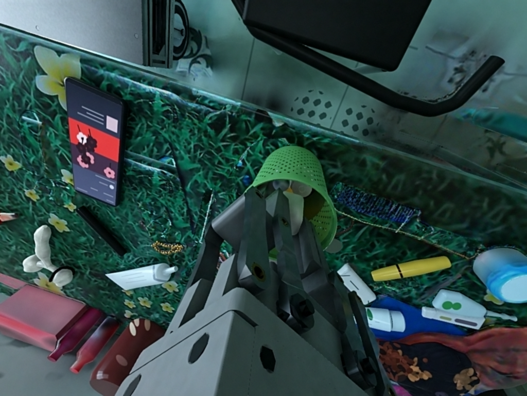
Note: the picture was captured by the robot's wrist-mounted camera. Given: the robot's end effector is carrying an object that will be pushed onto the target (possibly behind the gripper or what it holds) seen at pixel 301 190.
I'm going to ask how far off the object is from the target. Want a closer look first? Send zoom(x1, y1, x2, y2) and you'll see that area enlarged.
zoom(240, 160, 340, 260)
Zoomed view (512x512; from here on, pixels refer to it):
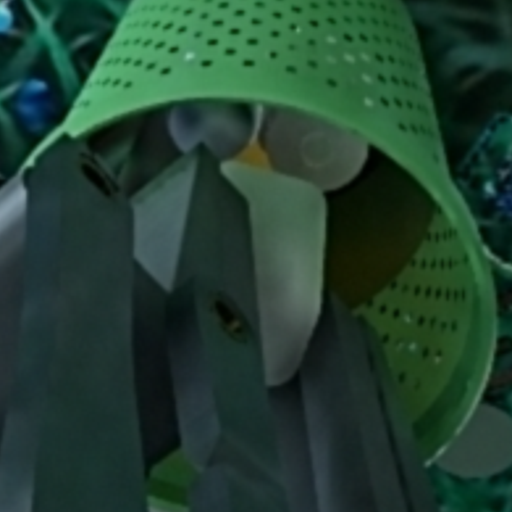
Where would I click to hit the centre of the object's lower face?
(257, 218)
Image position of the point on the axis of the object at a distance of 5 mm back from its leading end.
(255, 233)
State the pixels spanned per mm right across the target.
5.1
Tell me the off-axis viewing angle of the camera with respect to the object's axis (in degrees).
30
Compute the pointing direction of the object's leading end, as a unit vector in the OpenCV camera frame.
[0.19, -0.47, 0.86]
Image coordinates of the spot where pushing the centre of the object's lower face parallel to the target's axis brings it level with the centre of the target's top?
(266, 150)
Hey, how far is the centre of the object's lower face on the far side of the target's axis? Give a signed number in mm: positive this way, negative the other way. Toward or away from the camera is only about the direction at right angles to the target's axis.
-0.7
